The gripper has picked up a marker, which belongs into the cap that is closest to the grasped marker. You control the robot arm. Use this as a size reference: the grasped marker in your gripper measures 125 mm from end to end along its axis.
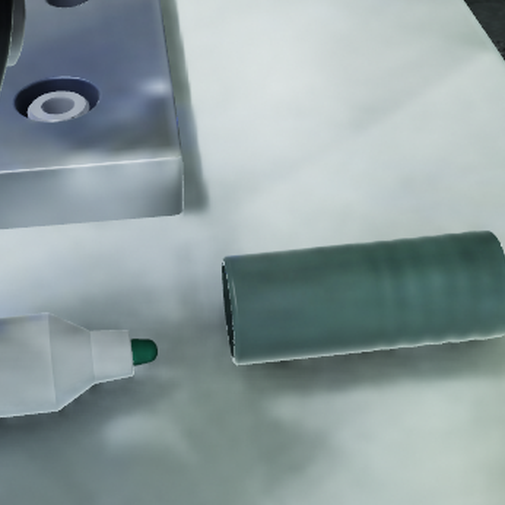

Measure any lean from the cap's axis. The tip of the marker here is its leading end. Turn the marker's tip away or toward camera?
toward
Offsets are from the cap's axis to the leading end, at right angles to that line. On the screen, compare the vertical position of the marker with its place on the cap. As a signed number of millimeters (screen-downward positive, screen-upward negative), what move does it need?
-5 mm
